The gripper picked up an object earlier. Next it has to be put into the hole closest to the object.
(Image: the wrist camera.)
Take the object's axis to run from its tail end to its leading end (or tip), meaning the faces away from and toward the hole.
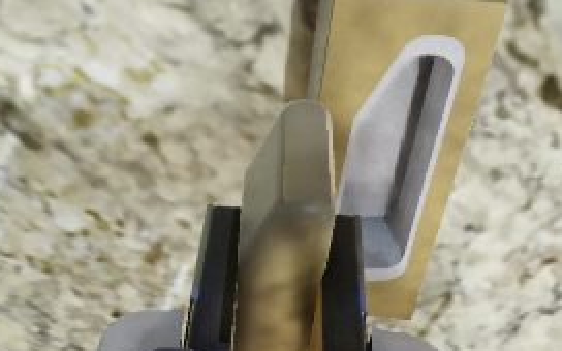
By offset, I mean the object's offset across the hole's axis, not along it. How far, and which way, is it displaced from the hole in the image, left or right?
21 mm left
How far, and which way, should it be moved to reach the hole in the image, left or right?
21 mm right
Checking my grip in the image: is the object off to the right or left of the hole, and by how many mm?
Left, 21 mm
